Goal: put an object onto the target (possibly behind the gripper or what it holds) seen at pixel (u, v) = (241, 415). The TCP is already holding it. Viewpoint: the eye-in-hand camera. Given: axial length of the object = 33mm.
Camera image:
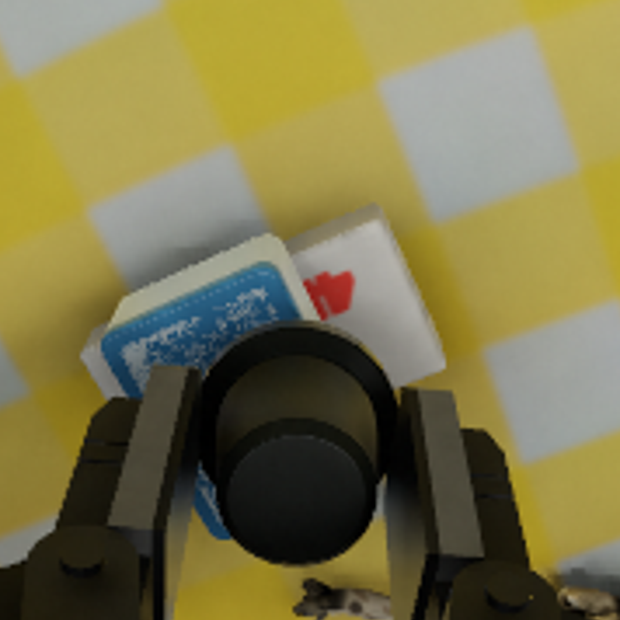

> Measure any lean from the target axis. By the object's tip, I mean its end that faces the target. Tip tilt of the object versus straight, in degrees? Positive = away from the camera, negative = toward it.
+10°
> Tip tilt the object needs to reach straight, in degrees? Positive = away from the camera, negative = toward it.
-10°
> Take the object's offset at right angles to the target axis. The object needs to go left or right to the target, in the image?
Left
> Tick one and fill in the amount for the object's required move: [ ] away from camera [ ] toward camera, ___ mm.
Away from camera, 3.4 mm
